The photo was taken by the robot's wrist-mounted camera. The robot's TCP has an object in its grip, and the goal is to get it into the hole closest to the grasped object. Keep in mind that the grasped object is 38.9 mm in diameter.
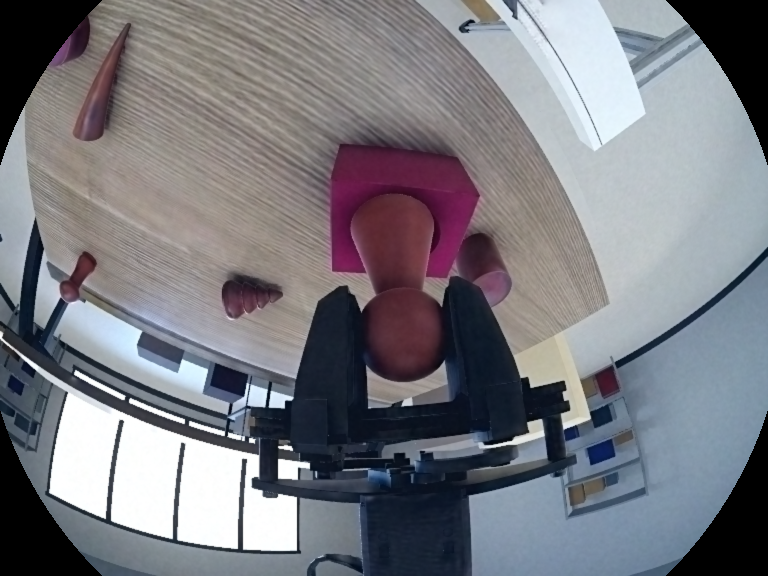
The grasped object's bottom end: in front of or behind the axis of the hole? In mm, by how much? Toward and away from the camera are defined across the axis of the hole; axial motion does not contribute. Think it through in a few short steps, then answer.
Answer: Leading end at (392, 227), hole at (399, 237)
Gap along the axis ≈ 2.5 mm
Pushed straight in, it lands at (392, 224)
Its miss has a component of 13.3 px toward the viewer
Scale that way ≈ 1.6 px/mm
Offset = 13.3 / 1.6 = 8.3 mm
Answer: 8.3 mm in front
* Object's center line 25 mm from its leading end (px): (396, 266)
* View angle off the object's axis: 39 deg
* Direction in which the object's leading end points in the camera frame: [-0.04, -0.78, 0.63]
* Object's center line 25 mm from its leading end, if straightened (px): (395, 265)
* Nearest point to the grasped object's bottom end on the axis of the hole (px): (400, 240)
